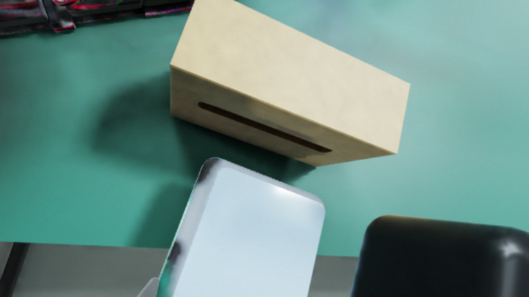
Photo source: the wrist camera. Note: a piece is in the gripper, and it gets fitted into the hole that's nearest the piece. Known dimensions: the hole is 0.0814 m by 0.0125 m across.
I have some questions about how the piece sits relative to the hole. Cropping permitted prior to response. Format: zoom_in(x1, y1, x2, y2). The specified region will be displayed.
zoom_in(150, 17, 430, 297)
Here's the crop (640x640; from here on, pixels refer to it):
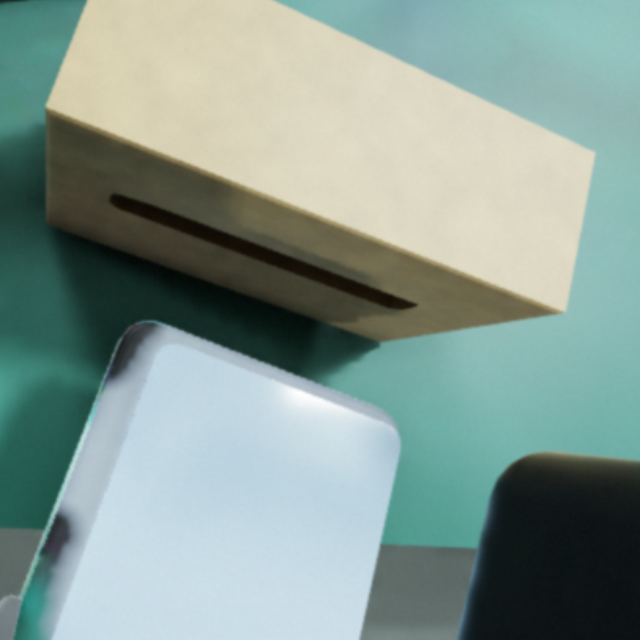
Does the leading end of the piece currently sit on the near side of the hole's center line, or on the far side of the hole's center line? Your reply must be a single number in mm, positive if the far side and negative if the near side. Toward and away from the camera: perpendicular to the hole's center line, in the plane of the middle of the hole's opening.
10.5
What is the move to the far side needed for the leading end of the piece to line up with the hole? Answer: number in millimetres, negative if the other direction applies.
-10.5
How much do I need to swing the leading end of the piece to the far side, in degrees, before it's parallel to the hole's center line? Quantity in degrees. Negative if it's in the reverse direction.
-8
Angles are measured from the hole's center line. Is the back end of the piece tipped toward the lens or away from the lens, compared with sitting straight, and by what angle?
Toward the lens, 8°
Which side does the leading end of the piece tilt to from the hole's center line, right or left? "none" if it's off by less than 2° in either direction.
none
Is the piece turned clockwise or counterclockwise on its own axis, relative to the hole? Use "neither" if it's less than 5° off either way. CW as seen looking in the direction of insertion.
neither
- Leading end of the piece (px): [272, 367]
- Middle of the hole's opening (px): [267, 256]
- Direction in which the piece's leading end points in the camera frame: [0.28, -0.89, 0.35]
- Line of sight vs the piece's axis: 75°
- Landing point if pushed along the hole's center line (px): [297, 276]
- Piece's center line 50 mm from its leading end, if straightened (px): [215, 566]
